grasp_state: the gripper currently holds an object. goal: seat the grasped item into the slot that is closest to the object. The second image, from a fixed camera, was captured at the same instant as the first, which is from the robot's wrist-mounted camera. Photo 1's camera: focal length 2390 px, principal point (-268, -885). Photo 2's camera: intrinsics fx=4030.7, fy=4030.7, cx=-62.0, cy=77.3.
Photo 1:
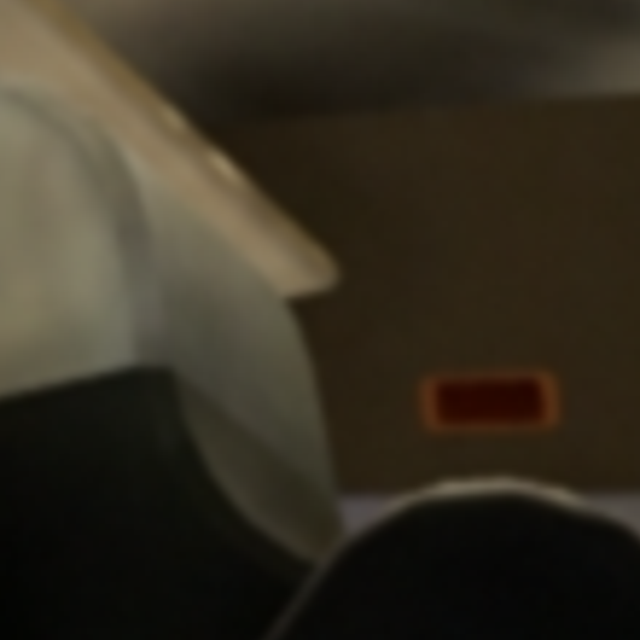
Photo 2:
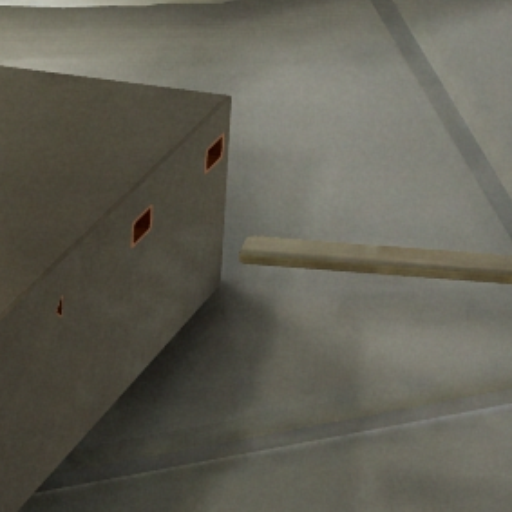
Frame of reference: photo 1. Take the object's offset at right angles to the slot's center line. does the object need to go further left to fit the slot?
no
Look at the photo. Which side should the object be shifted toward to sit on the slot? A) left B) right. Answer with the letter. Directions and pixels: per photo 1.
B
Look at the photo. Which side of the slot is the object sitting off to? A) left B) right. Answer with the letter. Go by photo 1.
A
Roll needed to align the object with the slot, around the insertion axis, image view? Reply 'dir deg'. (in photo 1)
cw 8.2
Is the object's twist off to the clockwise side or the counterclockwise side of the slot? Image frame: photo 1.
counterclockwise
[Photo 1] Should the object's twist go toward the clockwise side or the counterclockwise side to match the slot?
clockwise
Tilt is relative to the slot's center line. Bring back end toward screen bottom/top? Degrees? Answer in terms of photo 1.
Toward screen top, 2.8°
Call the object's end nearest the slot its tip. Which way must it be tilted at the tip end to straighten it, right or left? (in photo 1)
left
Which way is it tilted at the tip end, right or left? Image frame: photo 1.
right
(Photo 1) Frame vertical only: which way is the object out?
Toward the top
